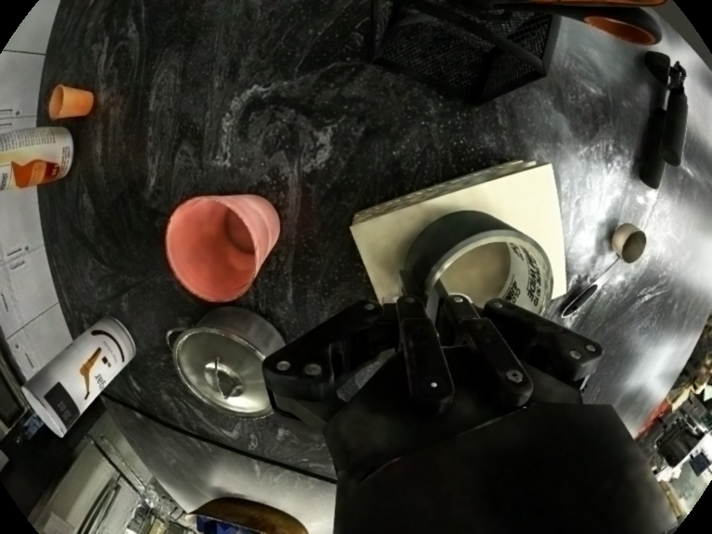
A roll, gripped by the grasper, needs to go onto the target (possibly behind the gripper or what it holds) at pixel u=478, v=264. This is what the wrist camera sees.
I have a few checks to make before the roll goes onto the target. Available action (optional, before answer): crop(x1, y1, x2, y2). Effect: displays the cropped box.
crop(200, 30, 600, 430)
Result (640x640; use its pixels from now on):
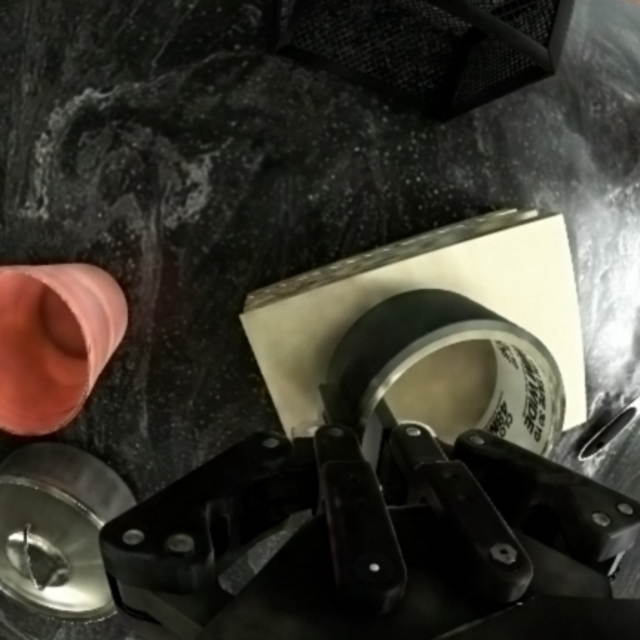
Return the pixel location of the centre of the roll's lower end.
(421, 385)
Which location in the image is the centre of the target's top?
(445, 375)
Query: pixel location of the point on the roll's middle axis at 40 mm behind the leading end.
(454, 427)
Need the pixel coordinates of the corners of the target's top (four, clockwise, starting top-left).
(237, 314), (564, 211), (587, 422), (316, 520)
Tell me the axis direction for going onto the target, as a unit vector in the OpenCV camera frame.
[0.04, -0.35, 0.93]
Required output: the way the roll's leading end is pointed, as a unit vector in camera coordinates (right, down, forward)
[0.03, -0.38, 0.93]
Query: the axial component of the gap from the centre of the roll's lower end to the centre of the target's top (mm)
3.4 mm
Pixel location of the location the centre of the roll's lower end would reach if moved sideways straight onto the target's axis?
(447, 377)
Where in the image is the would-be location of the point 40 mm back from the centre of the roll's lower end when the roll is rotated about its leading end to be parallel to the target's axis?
(453, 425)
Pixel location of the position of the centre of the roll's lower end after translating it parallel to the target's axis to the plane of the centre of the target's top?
(419, 382)
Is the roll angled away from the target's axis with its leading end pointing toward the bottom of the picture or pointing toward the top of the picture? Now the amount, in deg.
Up, 2°
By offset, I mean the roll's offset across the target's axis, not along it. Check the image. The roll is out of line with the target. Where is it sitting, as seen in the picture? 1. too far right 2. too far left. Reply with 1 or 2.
2
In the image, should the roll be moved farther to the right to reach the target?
Yes
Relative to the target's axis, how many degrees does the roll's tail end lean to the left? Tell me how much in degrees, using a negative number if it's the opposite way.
-1
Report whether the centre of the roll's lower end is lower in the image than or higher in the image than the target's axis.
Lower
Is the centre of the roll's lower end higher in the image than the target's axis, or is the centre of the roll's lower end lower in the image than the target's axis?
Lower
